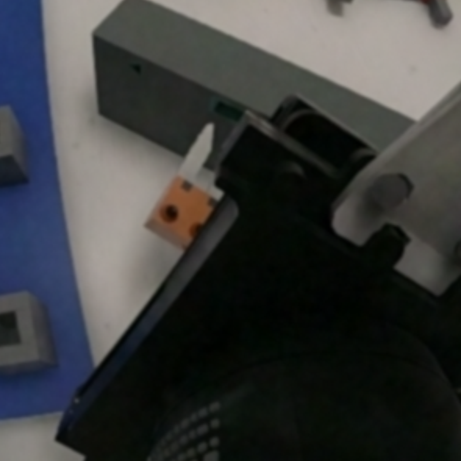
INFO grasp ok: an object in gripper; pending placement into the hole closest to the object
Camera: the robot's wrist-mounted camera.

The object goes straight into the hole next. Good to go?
Not yet. Tilt the object's tail end 5 degrees toward the camera, pivoting on its leading end. Turn it 16 degrees counterclockwise, as seen from its tail end. Then slide it straight in.

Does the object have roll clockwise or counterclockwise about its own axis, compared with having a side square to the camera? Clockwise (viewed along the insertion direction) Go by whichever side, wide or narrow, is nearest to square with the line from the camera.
clockwise
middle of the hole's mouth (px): [239, 116]
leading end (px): [227, 137]
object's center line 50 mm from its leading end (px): [171, 234]
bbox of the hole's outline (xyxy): [212, 98, 266, 134]
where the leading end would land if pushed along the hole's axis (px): [238, 117]
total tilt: 5 degrees
